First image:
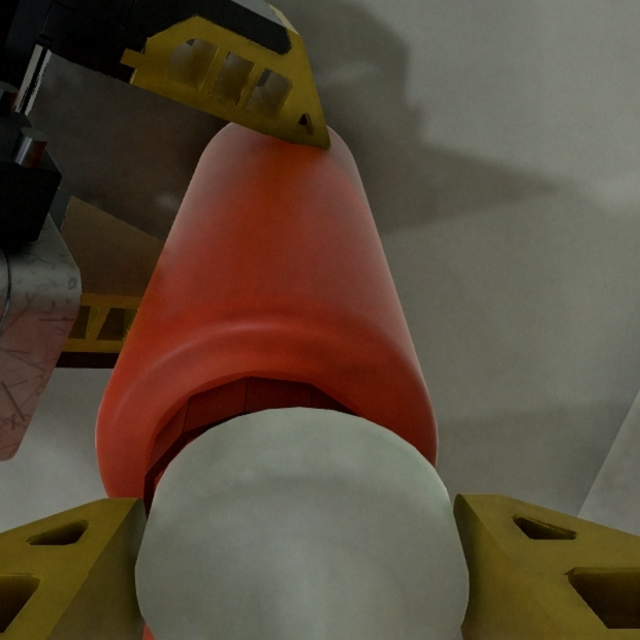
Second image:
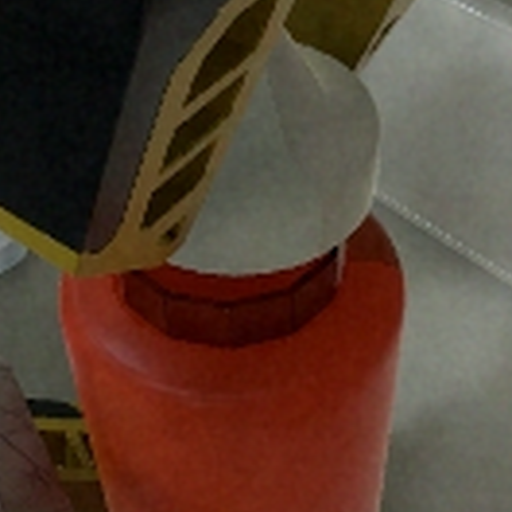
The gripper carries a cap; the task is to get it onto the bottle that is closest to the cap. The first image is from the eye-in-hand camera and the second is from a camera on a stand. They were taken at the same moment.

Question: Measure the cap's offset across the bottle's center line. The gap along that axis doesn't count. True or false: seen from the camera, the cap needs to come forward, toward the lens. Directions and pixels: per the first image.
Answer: False
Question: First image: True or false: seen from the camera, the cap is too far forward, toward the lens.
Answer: True
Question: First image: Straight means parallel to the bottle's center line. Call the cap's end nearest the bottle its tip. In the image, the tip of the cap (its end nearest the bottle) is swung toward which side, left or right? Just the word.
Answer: right
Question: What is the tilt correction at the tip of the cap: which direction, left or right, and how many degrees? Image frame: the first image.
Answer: Left, 2°
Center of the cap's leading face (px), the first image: (300, 526)
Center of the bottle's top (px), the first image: (263, 516)
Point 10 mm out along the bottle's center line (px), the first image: (261, 573)
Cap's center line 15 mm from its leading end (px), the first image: (299, 623)
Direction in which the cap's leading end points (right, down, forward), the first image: [0.05, -0.39, 0.92]
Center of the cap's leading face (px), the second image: (240, 178)
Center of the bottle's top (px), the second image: (227, 218)
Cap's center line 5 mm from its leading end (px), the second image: (238, 152)
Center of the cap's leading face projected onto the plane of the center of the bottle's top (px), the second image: (240, 195)
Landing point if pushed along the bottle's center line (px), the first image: (300, 508)
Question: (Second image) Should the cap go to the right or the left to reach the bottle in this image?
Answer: The left
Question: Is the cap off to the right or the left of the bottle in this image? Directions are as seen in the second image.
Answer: The right
